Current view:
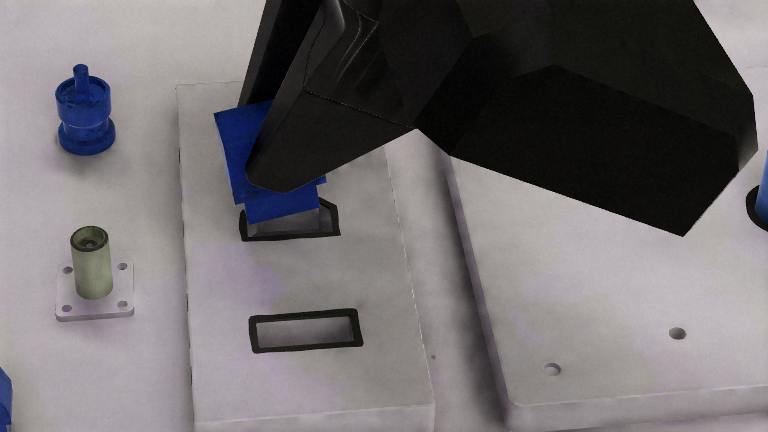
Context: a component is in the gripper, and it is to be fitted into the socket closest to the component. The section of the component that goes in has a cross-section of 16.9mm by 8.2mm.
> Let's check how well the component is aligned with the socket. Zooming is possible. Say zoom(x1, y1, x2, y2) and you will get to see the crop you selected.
zoom(190, 100, 360, 270)
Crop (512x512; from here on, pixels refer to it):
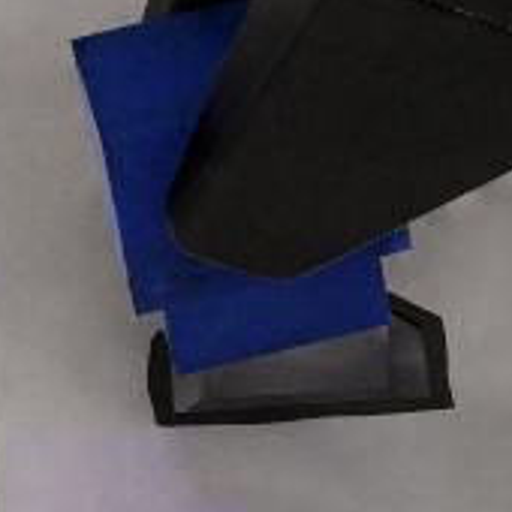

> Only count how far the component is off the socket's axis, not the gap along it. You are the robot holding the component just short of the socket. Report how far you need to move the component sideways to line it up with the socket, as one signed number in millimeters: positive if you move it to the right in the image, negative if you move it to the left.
+1.7 mm

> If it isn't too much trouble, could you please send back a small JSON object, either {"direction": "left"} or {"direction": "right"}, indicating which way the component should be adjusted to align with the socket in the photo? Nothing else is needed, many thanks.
{"direction": "right"}

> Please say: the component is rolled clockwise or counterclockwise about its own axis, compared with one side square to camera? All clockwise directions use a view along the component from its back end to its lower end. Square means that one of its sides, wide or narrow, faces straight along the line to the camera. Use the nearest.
counterclockwise

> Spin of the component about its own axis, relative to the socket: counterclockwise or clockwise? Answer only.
counterclockwise
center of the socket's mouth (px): (297, 357)
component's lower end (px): (274, 317)
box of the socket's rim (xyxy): [169, 306, 429, 411]
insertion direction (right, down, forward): [-0.02, 0.75, 0.66]
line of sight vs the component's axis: 48°
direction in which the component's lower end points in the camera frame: [0.10, 0.73, 0.67]
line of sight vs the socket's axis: 49°
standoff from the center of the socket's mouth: 4.1 mm
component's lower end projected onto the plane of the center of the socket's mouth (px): (275, 357)
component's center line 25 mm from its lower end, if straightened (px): (267, 60)
